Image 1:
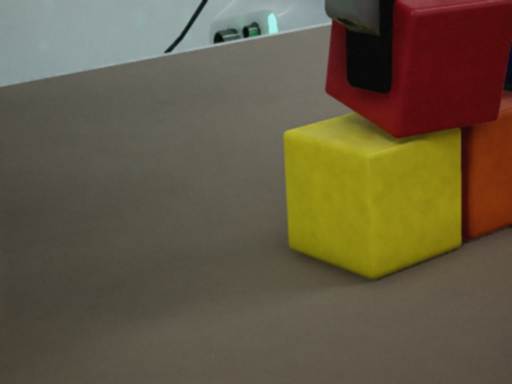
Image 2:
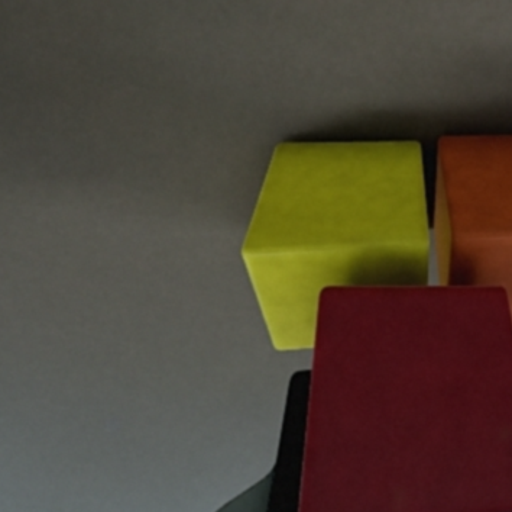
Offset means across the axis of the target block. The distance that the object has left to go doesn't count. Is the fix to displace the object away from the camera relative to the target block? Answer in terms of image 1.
No
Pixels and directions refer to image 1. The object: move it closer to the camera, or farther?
Closer
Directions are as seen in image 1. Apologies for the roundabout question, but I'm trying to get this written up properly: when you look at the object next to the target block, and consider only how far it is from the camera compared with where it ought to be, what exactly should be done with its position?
Move it closer to the camera
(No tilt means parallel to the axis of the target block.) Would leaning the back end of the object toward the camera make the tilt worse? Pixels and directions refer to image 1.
Yes
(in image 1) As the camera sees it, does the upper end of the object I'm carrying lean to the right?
Yes
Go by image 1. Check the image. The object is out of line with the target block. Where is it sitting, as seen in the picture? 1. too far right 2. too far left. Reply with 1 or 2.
1
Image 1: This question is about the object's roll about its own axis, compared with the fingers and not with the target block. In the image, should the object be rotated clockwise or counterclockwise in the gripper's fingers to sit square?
counterclockwise
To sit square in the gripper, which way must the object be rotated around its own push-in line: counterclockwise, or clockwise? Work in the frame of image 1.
It must be rotated counterclockwise, by 10 degrees.
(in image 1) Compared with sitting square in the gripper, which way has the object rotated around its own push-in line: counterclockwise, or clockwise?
It has rotated clockwise, by 10 degrees.
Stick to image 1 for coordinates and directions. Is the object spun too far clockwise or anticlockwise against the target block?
clockwise
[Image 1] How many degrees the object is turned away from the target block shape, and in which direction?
9° clockwise
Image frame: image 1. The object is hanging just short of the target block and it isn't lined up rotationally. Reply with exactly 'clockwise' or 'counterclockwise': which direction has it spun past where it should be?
clockwise
